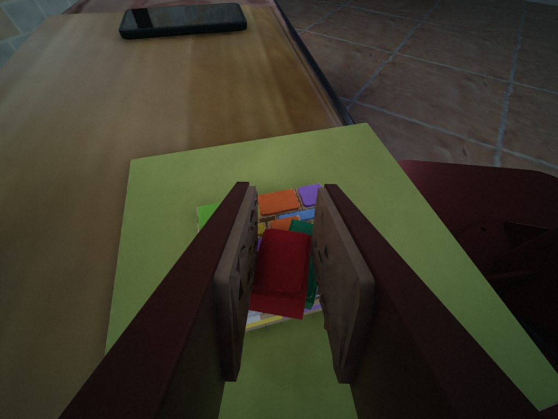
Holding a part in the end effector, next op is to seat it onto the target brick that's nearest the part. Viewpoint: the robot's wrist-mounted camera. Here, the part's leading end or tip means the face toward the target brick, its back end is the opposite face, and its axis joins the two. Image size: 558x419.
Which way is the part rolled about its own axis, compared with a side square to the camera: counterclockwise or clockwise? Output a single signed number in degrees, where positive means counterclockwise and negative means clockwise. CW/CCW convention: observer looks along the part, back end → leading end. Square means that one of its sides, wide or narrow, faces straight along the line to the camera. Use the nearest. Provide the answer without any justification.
-7.8

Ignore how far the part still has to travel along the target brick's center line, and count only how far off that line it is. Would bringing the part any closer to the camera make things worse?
Yes

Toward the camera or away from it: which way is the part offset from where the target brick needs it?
Toward

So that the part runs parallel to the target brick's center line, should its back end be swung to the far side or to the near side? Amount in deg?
14.3° to the near side

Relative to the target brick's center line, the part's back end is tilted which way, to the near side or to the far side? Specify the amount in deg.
14.3° to the far side

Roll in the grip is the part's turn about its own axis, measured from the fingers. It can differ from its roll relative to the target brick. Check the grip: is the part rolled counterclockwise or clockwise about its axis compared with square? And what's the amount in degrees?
9.4° clockwise

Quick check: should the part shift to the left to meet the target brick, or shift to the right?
It should shift to the right.

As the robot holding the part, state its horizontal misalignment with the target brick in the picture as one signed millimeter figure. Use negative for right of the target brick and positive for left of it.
+5.7 mm

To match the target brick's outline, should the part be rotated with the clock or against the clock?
with

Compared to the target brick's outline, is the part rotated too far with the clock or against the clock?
against

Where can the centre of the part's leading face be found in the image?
(281, 278)

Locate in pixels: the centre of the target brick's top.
(302, 254)

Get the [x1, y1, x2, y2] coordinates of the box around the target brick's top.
[273, 218, 326, 298]

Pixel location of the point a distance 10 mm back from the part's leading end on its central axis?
(282, 259)

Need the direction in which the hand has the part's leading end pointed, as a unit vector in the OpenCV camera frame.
[-0.01, 0.76, 0.65]

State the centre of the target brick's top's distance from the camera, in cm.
9.2 cm

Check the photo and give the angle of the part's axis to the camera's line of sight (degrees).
32.9

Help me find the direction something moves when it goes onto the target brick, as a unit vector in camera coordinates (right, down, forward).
[-0.01, 0.57, 0.82]

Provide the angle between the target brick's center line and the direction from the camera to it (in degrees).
24.6

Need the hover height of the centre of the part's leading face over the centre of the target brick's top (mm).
8.5

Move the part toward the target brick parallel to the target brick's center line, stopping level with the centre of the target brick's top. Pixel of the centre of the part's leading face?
(281, 286)

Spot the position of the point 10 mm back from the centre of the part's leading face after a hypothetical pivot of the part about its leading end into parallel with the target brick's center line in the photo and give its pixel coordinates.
(282, 267)

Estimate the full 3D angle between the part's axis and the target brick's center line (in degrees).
14.5
